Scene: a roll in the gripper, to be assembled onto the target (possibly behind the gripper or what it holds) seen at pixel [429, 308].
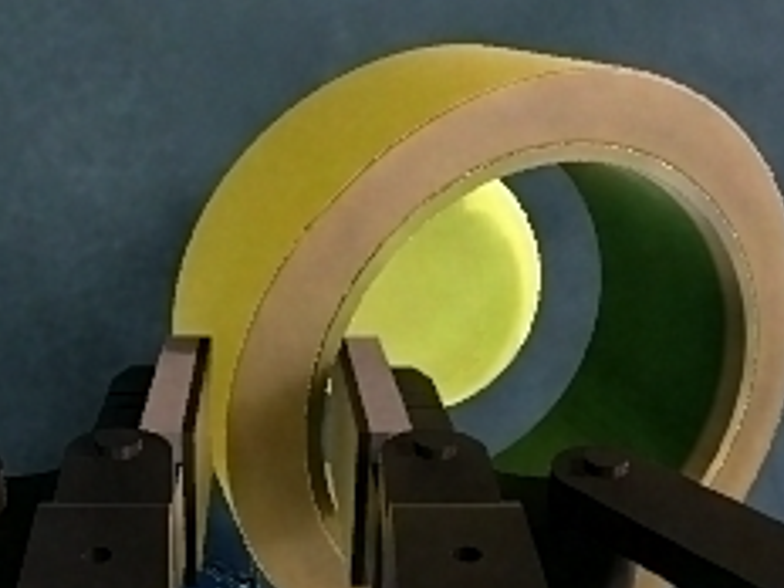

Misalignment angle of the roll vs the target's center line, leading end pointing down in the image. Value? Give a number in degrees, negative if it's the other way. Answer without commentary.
-5

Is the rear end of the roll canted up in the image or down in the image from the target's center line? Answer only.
Down

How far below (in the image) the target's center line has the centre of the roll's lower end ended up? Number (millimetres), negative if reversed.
-3

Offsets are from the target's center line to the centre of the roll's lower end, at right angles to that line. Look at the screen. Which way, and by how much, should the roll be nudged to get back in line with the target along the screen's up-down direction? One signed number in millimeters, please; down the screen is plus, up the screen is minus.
+3 mm

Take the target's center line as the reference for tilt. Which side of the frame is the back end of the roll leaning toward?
Right

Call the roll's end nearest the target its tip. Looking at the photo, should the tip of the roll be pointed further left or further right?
It should be pointed further right.

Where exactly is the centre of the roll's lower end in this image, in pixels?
(436,306)

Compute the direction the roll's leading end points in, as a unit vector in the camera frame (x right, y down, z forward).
[-0.23, -0.18, 0.96]

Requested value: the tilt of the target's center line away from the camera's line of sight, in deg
18°

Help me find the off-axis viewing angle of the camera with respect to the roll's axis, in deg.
29°

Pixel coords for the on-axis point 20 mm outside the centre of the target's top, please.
(449,332)

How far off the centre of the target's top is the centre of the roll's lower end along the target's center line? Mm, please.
11 mm

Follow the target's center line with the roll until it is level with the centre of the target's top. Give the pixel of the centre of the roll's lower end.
(425,293)

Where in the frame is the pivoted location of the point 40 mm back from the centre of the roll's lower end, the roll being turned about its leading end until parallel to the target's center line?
(486,363)
